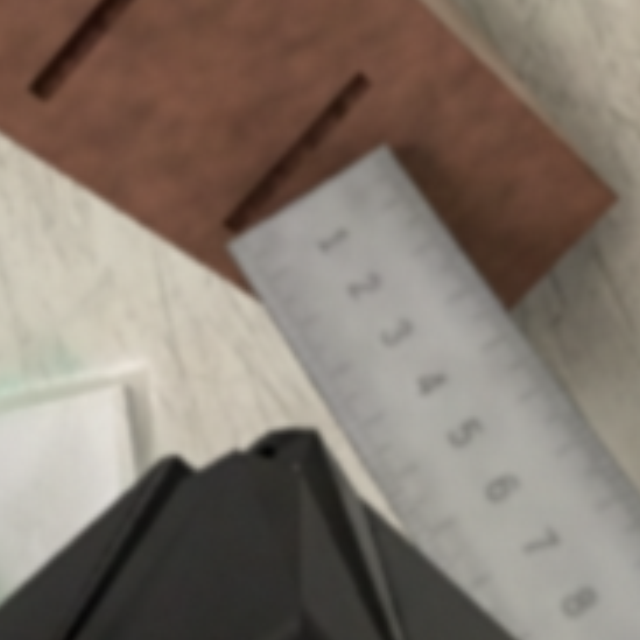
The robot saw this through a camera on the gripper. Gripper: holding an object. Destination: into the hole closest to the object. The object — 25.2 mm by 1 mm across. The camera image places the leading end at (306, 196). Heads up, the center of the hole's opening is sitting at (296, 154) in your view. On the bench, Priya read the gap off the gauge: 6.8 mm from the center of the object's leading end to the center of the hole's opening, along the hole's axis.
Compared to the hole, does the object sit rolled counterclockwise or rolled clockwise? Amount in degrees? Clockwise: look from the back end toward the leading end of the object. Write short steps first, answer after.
Across its leading end, its midline runs from (227, 246) to (385, 146)
Matched to the hole, that would run from (244, 264) to (370, 127)
So it's rolled about 18° clockwise
So: clockwise, 18°
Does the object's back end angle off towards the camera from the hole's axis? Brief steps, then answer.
If it were straight, the object would be seen about 45° from end-on
It's seen about 40° from end-on
Its back end leans 45 - 40 = 5° towards the camera, so its leading end points away from the camera
So: yes
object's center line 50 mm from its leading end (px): (467, 434)
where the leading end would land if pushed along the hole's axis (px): (284, 166)
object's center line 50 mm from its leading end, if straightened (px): (488, 447)
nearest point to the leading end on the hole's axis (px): (319, 185)
